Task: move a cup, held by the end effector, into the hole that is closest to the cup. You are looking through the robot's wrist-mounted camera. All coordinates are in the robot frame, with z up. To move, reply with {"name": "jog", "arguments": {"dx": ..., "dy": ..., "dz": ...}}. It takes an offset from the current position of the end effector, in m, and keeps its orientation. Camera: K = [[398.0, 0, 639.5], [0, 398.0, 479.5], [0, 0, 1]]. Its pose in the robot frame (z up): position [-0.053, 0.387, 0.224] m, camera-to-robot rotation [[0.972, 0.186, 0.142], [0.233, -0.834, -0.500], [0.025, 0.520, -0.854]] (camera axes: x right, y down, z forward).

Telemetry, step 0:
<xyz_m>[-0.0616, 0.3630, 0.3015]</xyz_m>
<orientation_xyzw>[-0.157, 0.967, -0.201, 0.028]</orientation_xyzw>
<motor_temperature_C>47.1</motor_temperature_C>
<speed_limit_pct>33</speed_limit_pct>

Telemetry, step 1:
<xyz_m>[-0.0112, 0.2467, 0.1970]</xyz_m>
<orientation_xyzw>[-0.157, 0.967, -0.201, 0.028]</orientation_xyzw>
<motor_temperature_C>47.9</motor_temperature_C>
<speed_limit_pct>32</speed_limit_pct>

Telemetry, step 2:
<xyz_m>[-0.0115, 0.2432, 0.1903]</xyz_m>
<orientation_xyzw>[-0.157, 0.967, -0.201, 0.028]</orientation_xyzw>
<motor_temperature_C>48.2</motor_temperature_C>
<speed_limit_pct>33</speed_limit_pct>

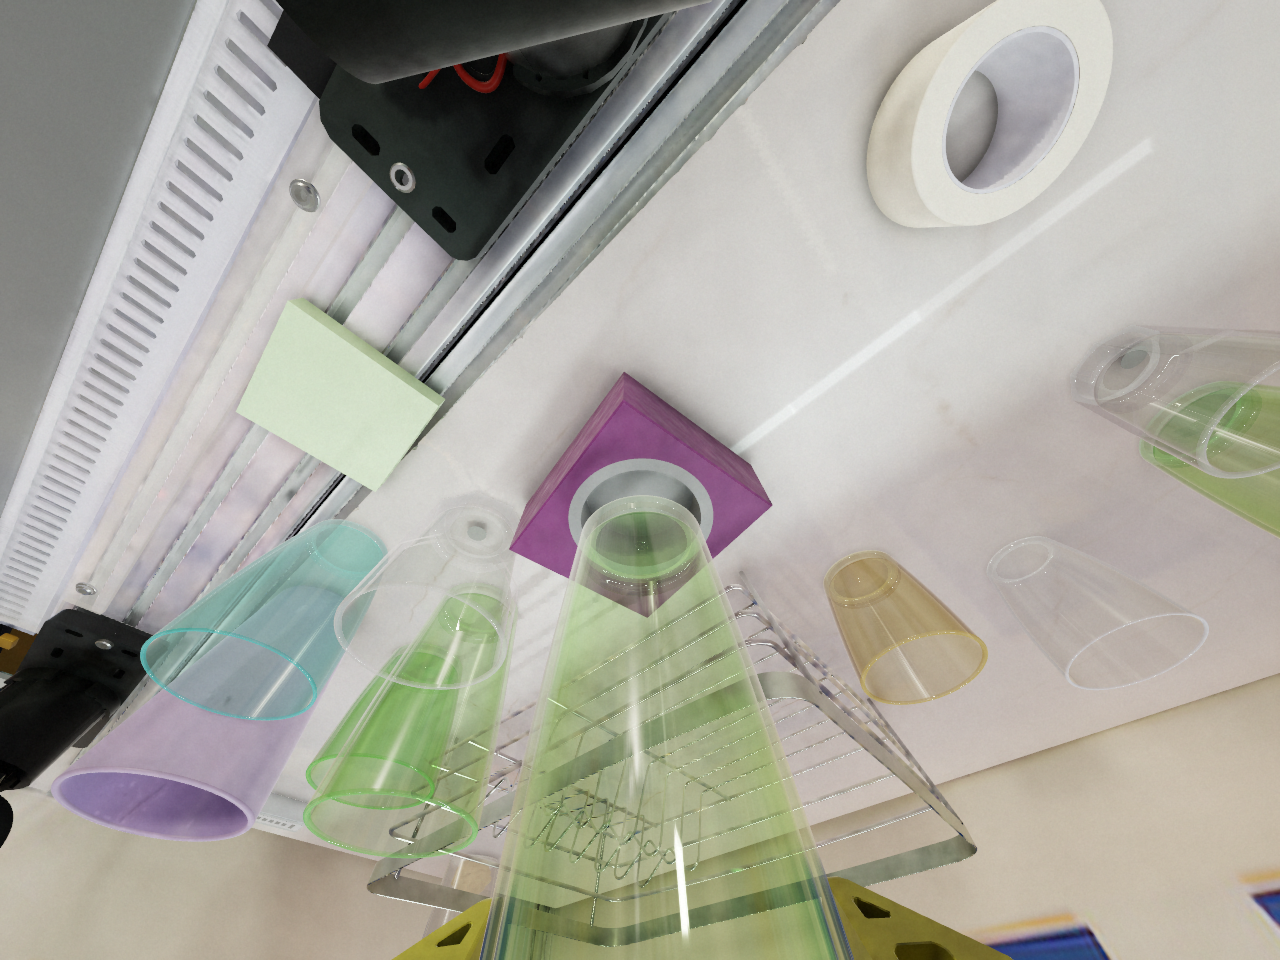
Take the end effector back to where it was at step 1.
{"name": "jog", "arguments": {"dx": 0.0003, "dy": 0.0035, "dz": 0.0067}}

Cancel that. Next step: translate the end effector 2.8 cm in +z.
{"name": "jog", "arguments": {"dx": 0.0000, "dy": 0.0000, "dz": 0.0280}}

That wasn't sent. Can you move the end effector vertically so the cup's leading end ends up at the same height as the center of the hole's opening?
{"name": "jog", "arguments": {"dx": 0.0000, "dy": 0.0000, "dz": -0.0231}}

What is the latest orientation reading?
[-0.157, 0.967, -0.201, 0.028]
